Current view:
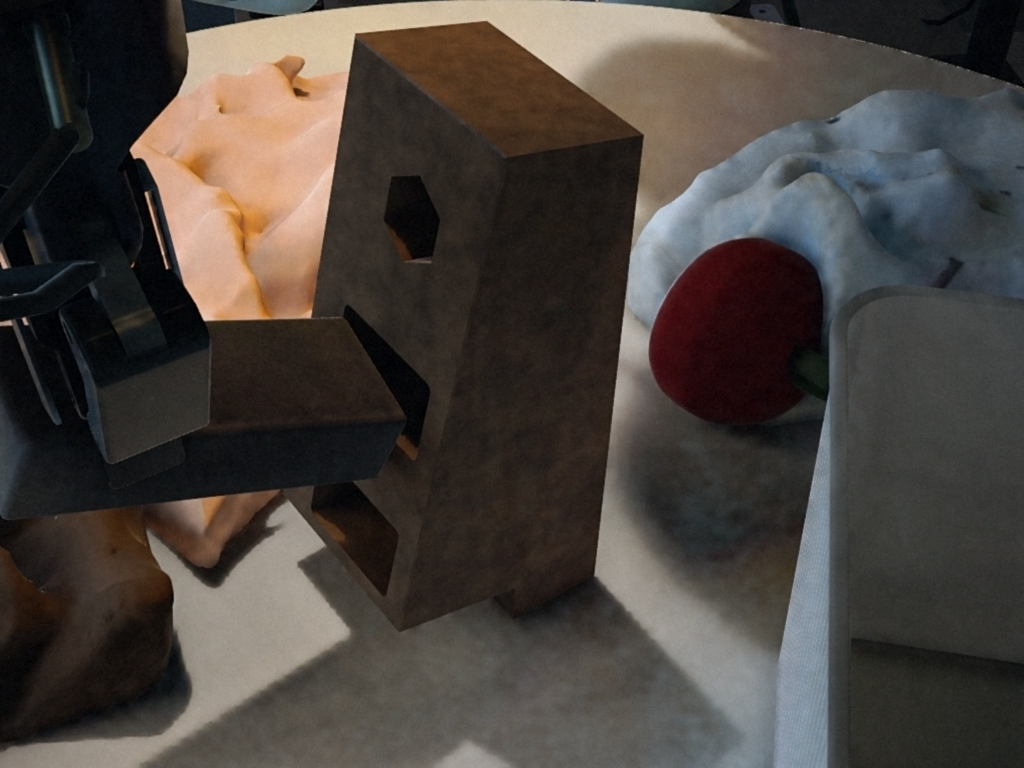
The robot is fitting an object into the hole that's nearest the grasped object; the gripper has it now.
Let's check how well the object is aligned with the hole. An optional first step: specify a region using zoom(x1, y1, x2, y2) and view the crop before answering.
zoom(20, 0, 620, 600)
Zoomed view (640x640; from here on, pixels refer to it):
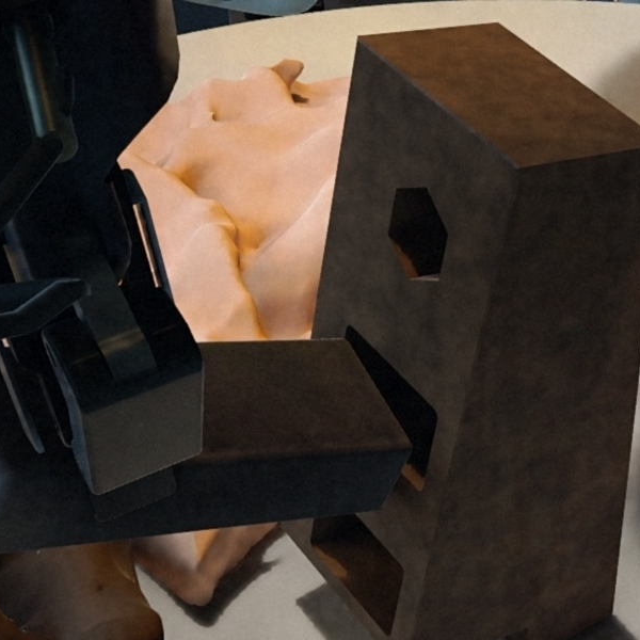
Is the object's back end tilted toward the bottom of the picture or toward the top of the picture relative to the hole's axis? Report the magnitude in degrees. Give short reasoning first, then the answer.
Leading end at [365, 423]
50 mm back along its center line: [221, 433]
If it were straight, that would be at [220, 462]
The difference has a component of 27.7 px toward the top of the picture
At about 3.46 px/mm, that's 27.7 / 3.46 = 8.0 mm
Its back end leans asin(8.0 / 50) = 9° that way, so its leading end points toward the bottom of the picture
Final answer: 9° up
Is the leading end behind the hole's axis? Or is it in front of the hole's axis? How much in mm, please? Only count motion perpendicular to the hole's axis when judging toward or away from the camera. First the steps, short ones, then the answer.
Leading end at [365, 423], hole at [384, 406]
Gap along the axis ≈ 4.0 mm
Pushed straight in, it lands at [376, 420]
Its miss has a component of 11.3 px away from the viewer
Scale that way ≈ 1.67 px/mm
Offset = 11.3 / 1.67 = 6.8 mm
Final answer: 6.8 mm behind
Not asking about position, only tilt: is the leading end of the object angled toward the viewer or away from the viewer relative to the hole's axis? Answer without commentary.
Away
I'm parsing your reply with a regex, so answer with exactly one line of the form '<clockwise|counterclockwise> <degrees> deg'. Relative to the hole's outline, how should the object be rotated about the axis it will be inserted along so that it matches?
counterclockwise 10 deg
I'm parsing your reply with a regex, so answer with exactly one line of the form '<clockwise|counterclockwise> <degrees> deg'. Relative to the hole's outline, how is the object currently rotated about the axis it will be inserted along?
clockwise 10 deg
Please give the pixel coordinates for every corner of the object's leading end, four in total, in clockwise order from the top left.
[348, 336], [418, 447], [382, 512], [316, 401]
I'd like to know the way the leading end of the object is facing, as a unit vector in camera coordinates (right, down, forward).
[0.77, -0.05, 0.64]
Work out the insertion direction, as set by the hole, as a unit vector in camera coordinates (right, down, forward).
[0.78, -0.22, 0.59]
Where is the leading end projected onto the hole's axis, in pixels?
[373, 409]
